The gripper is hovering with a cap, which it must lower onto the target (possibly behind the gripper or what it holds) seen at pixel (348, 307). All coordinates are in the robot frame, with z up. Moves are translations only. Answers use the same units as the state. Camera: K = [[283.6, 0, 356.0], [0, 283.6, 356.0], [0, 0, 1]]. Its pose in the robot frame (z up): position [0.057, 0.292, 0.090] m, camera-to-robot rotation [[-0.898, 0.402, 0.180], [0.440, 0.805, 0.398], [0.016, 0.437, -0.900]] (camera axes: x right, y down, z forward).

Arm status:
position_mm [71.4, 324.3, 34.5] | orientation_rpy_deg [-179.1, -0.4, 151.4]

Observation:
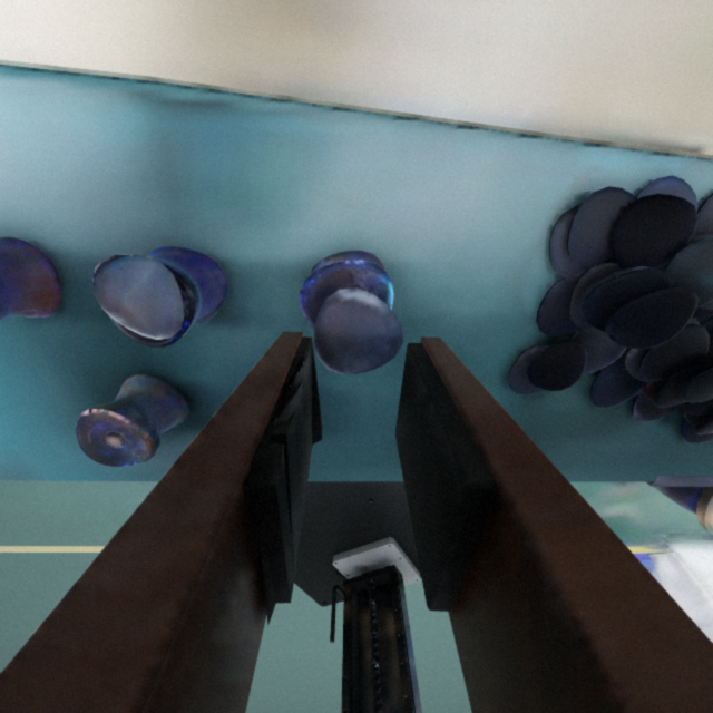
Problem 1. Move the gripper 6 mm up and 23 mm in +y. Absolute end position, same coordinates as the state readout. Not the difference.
[71.4, 347.3, 40.5]
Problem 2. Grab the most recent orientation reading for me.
[-179.1, -0.4, 151.4]
